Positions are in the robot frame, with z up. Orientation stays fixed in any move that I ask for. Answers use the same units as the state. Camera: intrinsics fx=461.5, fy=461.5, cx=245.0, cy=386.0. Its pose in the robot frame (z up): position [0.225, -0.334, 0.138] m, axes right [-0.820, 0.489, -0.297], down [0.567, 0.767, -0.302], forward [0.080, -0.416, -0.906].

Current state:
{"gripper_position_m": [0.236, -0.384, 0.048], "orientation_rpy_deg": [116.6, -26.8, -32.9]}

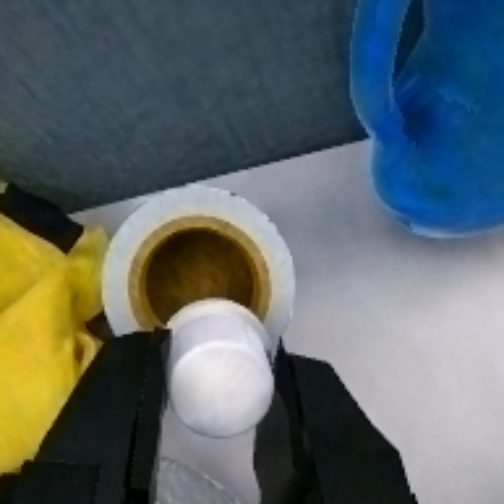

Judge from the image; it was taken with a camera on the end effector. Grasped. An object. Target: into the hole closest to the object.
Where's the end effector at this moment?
[0.236, -0.384, 0.048]
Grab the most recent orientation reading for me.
[116.6, -26.8, -32.9]
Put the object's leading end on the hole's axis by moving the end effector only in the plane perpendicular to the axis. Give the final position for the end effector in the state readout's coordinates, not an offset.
[0.230, -0.394, 0.057]
